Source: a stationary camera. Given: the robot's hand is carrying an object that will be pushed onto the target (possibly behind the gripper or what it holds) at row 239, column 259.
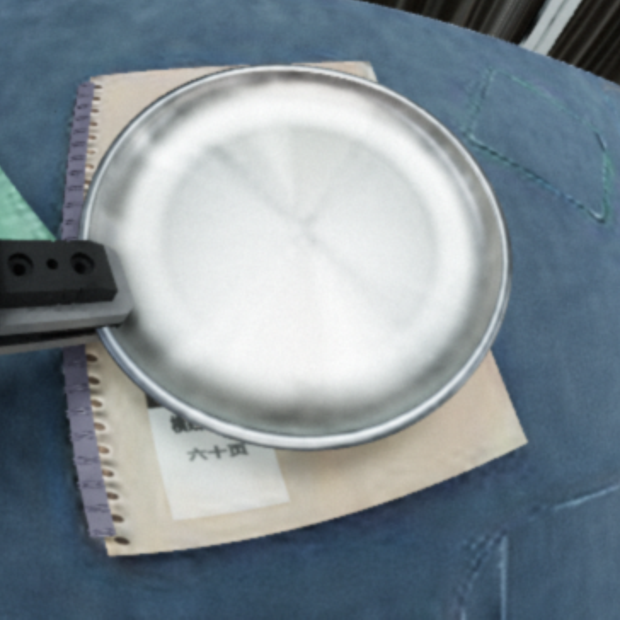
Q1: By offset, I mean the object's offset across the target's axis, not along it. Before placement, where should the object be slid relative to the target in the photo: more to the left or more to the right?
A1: It should be slid more to the left.
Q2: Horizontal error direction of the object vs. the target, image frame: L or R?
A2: R
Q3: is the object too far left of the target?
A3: no
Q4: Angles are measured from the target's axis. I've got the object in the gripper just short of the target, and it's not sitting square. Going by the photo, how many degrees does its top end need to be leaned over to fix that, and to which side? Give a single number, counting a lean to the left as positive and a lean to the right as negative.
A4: -3°
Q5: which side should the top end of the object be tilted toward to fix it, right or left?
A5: right
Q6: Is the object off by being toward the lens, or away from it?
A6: Toward the lens, 4 mm.
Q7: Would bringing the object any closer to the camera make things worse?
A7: Yes
